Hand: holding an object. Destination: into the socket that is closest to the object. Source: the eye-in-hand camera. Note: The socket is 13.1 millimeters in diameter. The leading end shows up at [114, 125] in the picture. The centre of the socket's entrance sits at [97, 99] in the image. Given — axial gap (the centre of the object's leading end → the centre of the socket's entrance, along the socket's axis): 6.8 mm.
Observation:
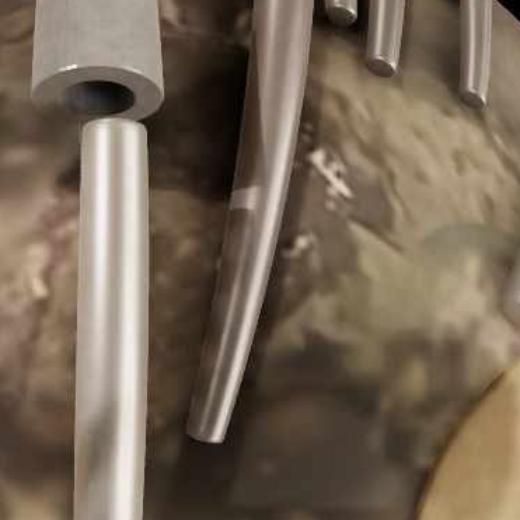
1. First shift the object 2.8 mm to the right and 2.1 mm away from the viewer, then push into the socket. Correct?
Not yet. That move goes the wrong way. Swing the object's back end 11 degrees toward the viewer, pivoting on its leading end. Shift the object 2.8 mm to the left and 2.1 mm away from the viewer. Then push it straight in.

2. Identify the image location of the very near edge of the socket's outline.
[96, 80]

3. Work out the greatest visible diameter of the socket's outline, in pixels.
78 px

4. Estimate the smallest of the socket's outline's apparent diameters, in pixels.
36 px

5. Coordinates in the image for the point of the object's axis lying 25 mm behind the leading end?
[113, 265]

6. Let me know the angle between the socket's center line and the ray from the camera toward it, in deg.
59 degrees

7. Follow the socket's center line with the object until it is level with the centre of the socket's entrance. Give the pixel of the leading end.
[114, 93]
